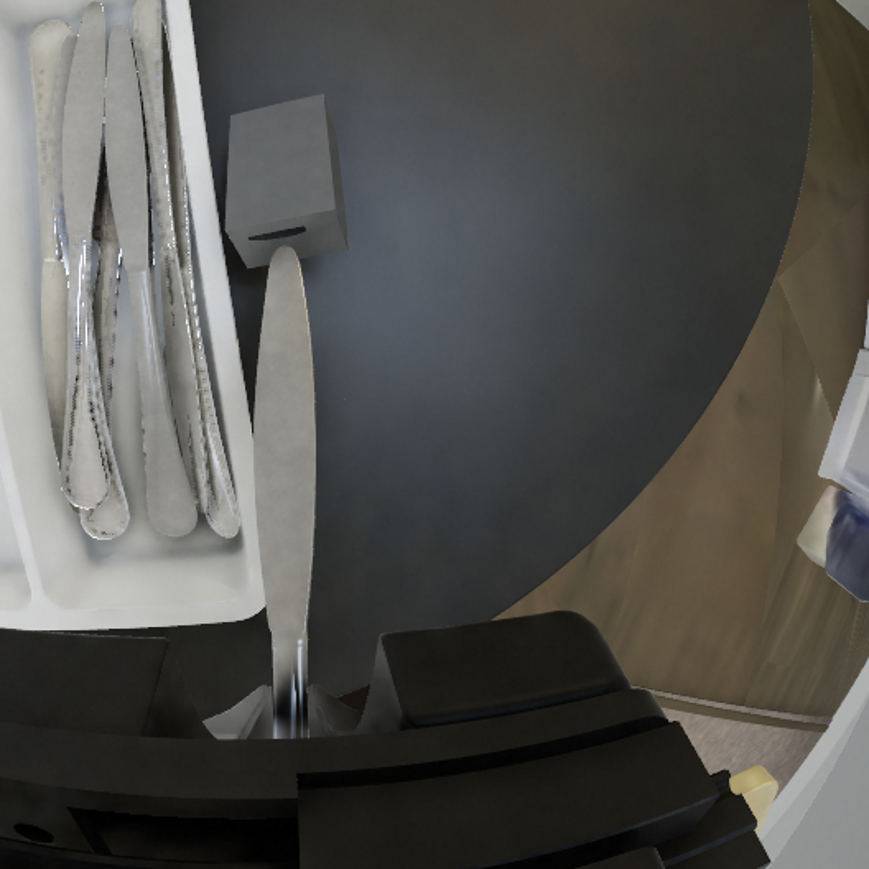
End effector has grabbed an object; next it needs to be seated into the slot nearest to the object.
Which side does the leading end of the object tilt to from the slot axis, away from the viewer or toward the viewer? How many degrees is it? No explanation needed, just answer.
9 deg toward

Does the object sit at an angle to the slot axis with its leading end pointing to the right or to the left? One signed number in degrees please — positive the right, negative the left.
0

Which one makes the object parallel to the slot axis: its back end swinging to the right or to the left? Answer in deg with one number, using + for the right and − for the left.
0

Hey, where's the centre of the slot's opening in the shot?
(277, 235)

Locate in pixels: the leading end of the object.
(284, 246)

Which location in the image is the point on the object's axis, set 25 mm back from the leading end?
(285, 320)

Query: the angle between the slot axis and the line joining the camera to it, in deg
51

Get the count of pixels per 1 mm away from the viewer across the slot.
2.0

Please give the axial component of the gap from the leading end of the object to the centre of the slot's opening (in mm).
2.3

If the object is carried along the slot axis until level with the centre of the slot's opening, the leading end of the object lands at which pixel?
(283, 240)

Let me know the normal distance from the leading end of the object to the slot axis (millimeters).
3.4
